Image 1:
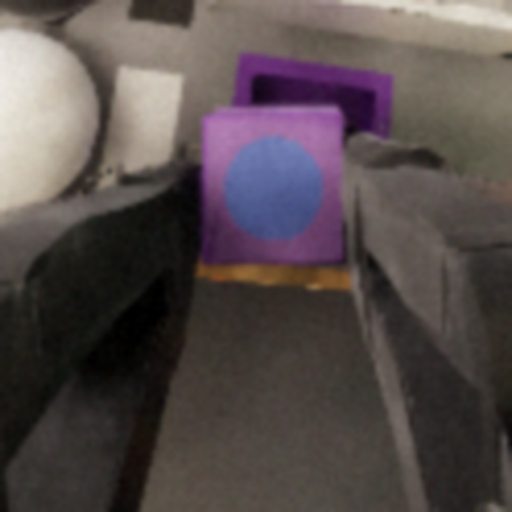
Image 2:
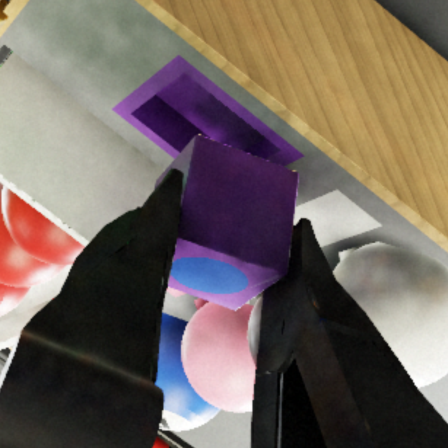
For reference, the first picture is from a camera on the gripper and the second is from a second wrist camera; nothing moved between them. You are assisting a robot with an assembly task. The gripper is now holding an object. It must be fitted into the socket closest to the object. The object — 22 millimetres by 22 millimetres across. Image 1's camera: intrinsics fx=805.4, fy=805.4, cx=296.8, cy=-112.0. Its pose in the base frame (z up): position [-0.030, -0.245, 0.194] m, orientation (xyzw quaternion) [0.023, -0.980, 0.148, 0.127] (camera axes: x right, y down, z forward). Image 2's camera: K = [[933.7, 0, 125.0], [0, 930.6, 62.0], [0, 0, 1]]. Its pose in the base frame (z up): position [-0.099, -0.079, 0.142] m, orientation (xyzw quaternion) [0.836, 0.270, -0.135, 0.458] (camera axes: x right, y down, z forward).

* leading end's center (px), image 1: (278, 170)
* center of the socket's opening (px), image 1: (309, 148)
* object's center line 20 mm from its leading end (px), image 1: (274, 186)
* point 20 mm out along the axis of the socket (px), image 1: (341, 149)
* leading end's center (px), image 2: (225, 175)
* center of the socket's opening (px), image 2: (202, 131)
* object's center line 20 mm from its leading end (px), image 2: (209, 266)
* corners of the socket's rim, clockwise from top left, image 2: (129, 112), (185, 72), (282, 152), (218, 183)
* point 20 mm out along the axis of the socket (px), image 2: (159, 205)
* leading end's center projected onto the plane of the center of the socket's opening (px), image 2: (241, 146)
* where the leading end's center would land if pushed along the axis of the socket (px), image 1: (268, 168)

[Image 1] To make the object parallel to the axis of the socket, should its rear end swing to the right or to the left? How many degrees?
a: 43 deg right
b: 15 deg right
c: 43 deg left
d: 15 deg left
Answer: b

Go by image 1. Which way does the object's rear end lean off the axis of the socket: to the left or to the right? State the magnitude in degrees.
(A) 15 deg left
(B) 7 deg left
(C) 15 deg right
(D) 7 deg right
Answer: A

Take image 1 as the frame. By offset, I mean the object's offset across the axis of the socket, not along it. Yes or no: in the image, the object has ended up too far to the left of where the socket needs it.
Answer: Yes

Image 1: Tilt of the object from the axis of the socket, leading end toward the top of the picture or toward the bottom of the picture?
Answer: up

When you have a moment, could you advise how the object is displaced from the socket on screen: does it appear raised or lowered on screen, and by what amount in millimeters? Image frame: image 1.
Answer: Lowered, 3.6 mm

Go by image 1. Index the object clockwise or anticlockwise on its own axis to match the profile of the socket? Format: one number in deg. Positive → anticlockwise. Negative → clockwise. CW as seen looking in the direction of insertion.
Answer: -9

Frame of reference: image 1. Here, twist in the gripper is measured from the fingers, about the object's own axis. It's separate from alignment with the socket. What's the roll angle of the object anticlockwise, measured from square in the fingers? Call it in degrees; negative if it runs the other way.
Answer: -2

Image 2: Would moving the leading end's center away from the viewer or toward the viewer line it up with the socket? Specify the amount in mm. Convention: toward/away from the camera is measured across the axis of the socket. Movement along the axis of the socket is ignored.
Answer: away, 2.2 mm

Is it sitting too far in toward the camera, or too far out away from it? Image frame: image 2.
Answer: Too far in toward the camera
